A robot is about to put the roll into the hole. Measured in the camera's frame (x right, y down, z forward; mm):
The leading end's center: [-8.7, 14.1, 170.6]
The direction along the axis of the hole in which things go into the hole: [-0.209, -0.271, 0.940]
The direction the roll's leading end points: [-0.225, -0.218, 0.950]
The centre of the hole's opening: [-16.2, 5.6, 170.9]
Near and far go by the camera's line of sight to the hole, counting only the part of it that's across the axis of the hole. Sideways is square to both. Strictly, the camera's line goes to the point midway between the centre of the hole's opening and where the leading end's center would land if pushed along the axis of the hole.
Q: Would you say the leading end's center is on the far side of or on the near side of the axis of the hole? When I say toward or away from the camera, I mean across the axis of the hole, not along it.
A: Far side
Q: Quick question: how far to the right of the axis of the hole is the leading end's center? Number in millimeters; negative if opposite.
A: 3.5
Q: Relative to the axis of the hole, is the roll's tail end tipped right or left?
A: Right
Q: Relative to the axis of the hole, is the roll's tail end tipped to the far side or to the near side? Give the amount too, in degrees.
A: Near side, 3°
